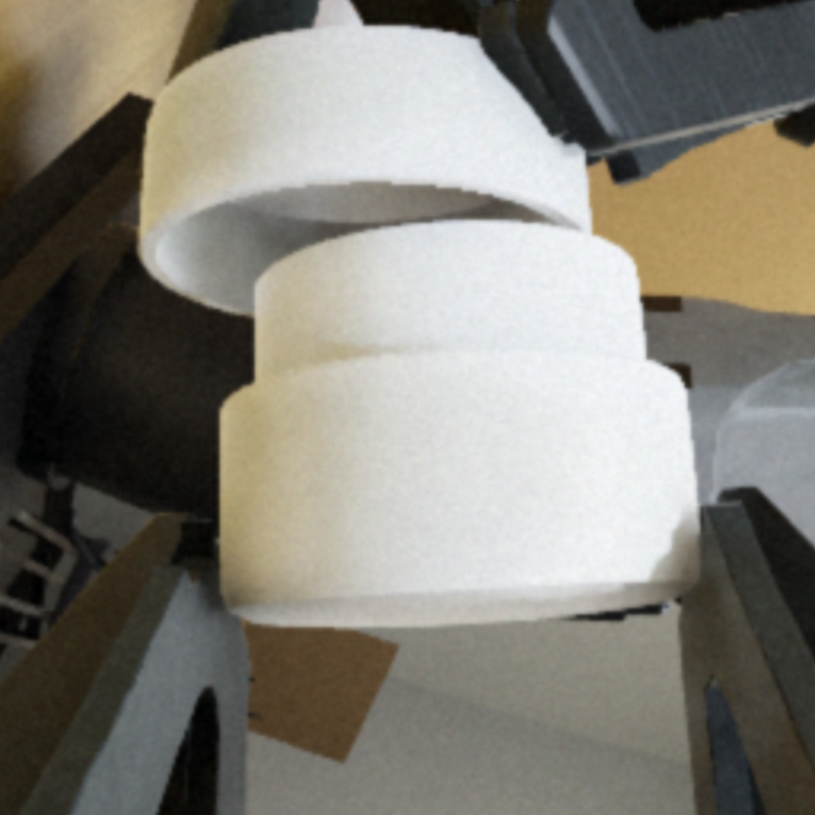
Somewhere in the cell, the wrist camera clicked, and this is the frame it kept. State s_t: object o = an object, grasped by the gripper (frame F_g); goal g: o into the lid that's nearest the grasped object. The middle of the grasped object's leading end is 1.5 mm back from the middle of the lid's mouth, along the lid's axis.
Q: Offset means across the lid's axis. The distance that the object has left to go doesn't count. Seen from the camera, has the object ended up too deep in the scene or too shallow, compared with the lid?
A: Too deep
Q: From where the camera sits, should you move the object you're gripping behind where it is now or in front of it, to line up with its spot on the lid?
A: In front
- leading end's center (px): (446, 292)
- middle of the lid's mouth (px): (365, 264)
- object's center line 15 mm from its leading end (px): (457, 488)
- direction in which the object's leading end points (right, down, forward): [-0.05, -0.91, 0.41]
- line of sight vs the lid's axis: 71°
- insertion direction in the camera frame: [-0.03, -0.92, 0.40]
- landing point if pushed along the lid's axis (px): (445, 273)
